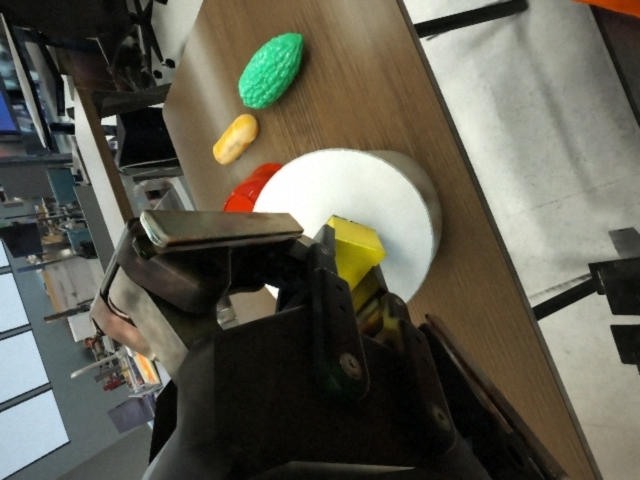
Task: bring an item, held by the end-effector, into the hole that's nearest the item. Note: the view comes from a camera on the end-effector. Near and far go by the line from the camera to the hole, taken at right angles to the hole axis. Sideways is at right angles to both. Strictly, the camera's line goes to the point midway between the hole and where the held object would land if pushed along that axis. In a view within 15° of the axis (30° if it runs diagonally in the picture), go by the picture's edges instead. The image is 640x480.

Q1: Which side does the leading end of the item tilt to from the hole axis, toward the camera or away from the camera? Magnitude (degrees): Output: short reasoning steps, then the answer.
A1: Leading end at [334, 245]
20 mm back along its center line: [335, 258]
If it were straight, that would be at [329, 254]
The difference has a component of 1.4 px away from the camera
At about 1.61 px/mm, that's 1.4 / 1.61 = 0.9 mm
Its tail end leans asin(0.9 / 20) = 3° that way, so its leading end points toward the camera
Answer: 3° toward

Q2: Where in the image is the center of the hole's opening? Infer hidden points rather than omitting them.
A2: [335, 245]

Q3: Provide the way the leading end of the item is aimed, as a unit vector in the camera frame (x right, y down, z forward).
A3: [0.03, -0.37, 0.93]

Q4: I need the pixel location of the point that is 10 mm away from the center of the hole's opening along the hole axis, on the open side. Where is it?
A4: [333, 249]

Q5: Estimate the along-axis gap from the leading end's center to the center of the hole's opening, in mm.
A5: 6.2

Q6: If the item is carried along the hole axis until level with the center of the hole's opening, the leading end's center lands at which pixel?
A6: [335, 243]
